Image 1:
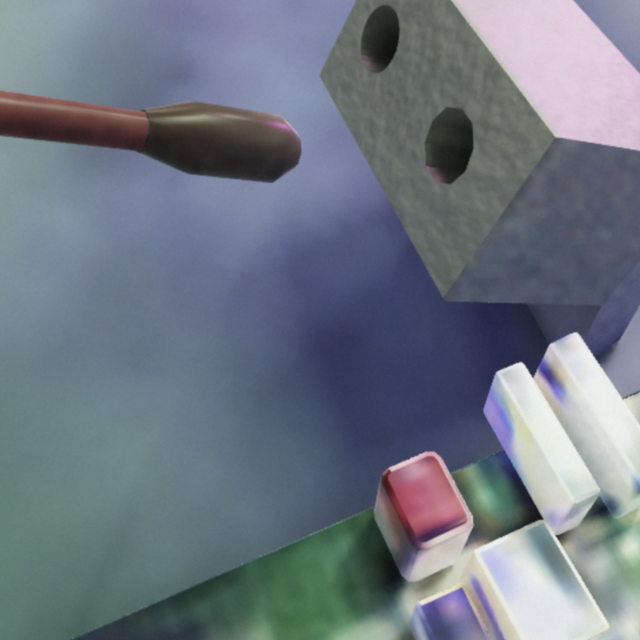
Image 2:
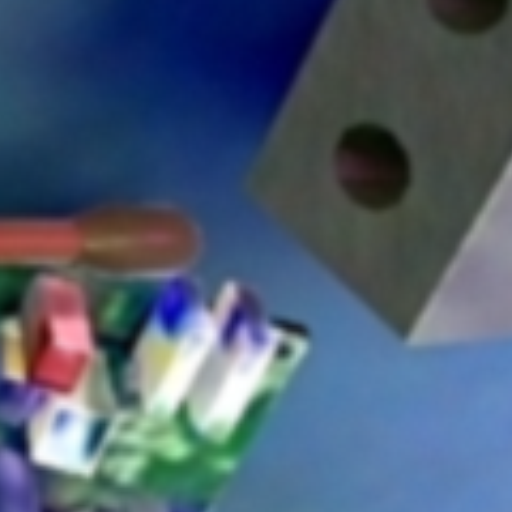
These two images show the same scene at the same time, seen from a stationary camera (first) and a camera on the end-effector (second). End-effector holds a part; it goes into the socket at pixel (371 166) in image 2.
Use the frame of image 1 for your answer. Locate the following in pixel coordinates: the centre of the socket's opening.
[448, 145]
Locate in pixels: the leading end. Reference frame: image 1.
[292, 150]
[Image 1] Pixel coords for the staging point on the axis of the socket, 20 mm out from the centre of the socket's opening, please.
[339, 129]
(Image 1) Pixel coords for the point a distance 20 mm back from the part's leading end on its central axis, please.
[141, 131]
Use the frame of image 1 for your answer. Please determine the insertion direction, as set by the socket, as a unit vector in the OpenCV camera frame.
[0.83, 0.05, 0.56]
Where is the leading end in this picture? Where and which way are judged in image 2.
[187, 239]
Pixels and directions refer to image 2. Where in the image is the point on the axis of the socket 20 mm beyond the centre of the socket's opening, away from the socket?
[271, 165]
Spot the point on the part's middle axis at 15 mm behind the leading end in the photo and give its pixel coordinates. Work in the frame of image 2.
[100, 240]
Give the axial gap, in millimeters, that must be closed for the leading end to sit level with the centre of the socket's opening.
32 mm
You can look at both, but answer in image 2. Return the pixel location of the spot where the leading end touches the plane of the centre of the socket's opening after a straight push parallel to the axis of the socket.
[354, 234]
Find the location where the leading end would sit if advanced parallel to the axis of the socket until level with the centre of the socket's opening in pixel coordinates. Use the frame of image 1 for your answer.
[484, 175]
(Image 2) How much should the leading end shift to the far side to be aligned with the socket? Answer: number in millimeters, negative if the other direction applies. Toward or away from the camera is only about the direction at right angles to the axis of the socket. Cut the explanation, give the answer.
-4
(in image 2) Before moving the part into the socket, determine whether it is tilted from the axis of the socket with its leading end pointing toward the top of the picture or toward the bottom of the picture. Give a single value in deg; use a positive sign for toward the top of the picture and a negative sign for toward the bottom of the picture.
0
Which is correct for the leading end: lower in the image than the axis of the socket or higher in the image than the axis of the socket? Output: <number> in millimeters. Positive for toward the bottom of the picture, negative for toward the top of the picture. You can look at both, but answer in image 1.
4
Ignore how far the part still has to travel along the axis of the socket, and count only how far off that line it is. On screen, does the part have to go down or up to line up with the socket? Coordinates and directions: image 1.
Up
